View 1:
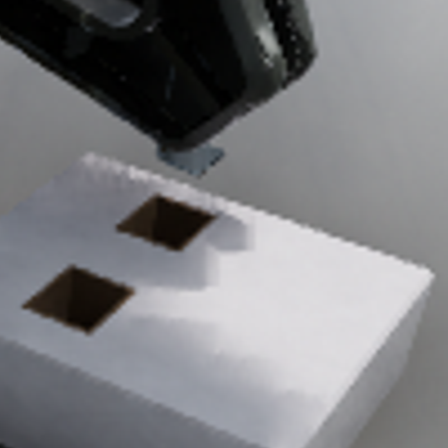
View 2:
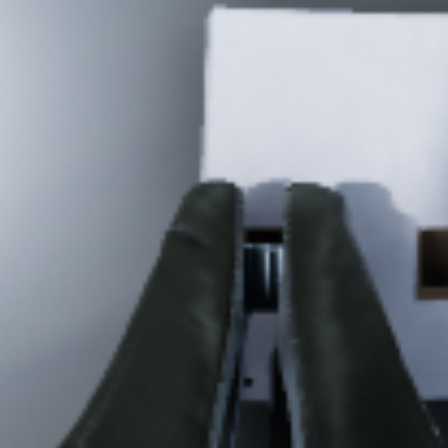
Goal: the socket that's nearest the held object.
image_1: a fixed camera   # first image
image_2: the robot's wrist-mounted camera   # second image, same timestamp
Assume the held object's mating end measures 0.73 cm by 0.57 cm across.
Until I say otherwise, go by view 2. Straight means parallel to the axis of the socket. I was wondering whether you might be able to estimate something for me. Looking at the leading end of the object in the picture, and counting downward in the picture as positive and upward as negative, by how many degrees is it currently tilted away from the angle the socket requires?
+4°

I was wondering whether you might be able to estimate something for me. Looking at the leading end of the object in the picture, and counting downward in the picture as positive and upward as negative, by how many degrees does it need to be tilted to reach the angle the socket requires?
-4°

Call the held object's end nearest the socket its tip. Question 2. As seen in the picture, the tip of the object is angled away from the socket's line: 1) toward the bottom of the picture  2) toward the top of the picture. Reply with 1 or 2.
1

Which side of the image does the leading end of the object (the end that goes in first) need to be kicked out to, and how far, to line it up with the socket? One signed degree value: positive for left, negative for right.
4°

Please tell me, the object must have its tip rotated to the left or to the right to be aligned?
To the left.

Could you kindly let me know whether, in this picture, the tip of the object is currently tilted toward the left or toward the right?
The tip is tilted toward the right.

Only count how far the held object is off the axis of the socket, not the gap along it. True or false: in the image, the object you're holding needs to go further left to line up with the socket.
False
